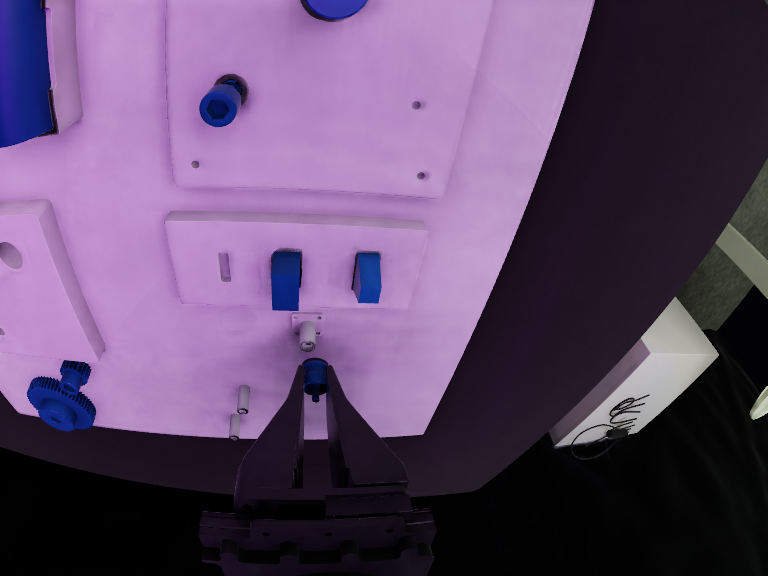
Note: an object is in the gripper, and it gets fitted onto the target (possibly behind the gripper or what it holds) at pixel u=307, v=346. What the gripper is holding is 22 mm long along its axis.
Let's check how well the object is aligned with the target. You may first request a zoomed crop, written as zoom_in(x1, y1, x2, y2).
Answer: zoom_in(280, 330, 380, 430)
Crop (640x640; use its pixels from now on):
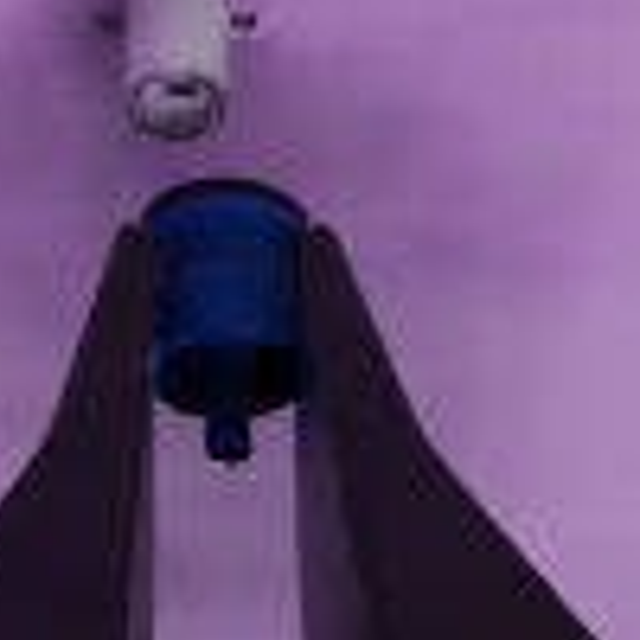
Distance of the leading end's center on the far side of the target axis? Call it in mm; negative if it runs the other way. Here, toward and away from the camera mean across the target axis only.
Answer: 5.1
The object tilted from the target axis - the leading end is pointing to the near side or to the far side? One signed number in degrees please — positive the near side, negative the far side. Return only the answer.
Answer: 0
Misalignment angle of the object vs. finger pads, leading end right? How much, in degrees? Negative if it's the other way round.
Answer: 0
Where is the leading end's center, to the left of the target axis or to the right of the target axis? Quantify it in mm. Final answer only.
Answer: right, 3.5 mm
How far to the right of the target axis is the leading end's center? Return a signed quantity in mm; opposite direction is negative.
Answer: 3.5
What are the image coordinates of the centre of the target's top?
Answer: (177, 108)
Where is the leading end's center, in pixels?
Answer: (224, 227)
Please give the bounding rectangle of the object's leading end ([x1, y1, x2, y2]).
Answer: [136, 172, 311, 278]
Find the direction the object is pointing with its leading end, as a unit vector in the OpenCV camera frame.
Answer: [-0.13, -0.66, 0.74]
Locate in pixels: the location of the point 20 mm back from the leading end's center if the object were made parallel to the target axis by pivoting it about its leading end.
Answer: (233, 433)
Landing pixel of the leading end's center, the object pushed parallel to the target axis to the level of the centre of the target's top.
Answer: (221, 147)
